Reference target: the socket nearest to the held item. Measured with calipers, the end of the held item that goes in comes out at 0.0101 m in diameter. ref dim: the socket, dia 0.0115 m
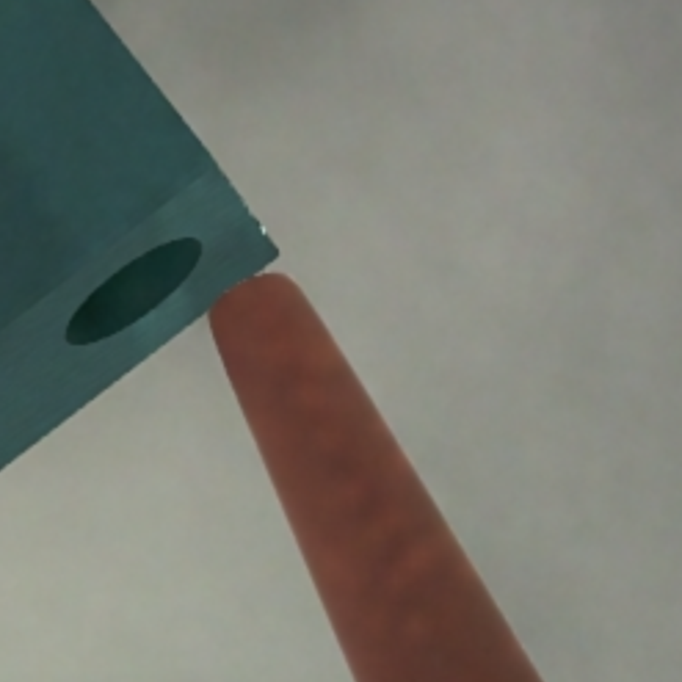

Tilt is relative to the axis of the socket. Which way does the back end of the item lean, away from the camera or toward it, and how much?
Toward the camera, 9 degrees.
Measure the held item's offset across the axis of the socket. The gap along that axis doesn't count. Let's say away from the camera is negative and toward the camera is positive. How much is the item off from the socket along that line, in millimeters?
+8.0 mm
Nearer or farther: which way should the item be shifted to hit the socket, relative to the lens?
Farther
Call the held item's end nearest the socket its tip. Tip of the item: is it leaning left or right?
Right.
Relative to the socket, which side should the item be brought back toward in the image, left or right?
Left
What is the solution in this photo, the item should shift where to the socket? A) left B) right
A
